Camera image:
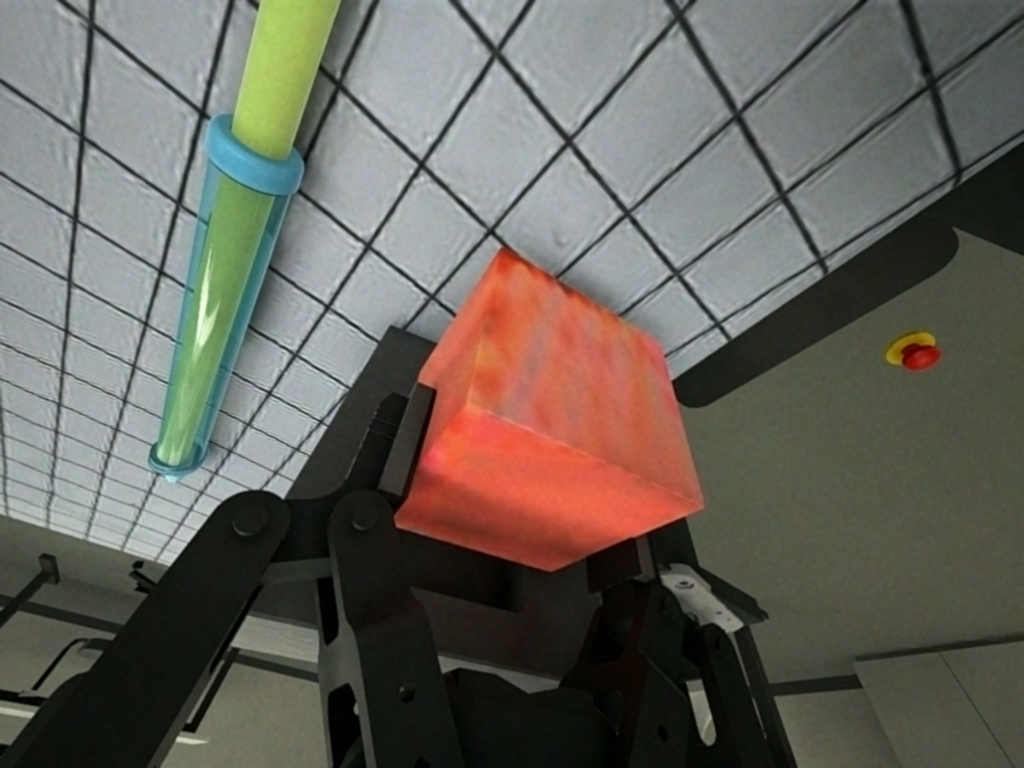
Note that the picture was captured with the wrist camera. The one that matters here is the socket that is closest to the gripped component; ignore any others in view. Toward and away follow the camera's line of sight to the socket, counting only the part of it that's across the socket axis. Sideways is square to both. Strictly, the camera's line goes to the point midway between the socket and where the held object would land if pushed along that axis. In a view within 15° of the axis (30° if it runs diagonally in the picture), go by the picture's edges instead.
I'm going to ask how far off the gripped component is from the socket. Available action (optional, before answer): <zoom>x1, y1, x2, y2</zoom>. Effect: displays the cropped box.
<zoom>160, 210, 620, 670</zoom>
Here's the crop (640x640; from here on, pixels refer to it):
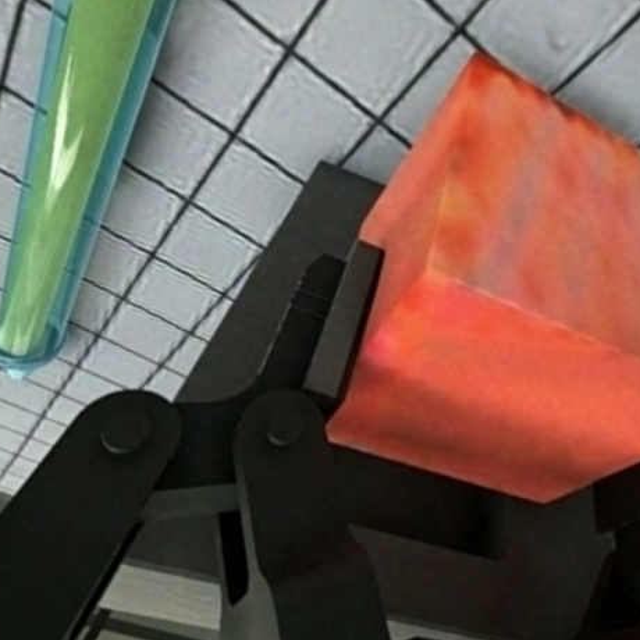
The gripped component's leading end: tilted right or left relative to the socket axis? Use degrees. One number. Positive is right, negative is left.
-8
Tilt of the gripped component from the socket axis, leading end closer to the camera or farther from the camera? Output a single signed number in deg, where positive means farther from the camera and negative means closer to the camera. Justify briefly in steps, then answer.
If it were straight, the gripped component would be seen about 39° from end-on
It's seen about 38° from end-on
Its rear end leans 39 - 38 = 1° closer to the camera, so its leading end points farther from the camera
=> 1
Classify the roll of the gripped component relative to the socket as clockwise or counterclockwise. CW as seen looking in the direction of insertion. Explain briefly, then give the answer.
Across its leading end, its midline runs from (331, 310) to (545, 391)
Matched to the socket, that would run from (333, 306) to (545, 395)
So it's rolled about 2° counterclockwise
=> counterclockwise
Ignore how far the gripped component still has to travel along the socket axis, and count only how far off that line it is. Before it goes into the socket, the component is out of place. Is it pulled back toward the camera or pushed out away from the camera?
Pushed out
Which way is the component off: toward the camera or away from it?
Away from the camera, 13.1 mm.
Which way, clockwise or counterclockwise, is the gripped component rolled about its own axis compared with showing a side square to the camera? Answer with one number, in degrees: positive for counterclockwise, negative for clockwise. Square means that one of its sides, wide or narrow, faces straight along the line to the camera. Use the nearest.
31
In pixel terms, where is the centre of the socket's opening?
(400, 394)
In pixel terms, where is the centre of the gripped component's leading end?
(446, 353)
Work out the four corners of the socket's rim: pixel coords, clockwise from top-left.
(315, 264), (521, 336), (511, 564), (205, 488)
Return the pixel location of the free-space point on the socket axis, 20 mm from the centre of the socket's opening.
(422, 358)
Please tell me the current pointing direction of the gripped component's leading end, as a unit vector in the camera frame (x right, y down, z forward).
[-0.51, 0.58, 0.64]
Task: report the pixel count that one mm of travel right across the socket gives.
3.4
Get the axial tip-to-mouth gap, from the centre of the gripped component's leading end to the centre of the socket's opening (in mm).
10.8 mm
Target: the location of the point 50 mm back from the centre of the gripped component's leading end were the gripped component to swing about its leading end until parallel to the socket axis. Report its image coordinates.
(519, 241)
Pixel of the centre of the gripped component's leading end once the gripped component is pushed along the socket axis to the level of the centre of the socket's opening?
(434, 372)
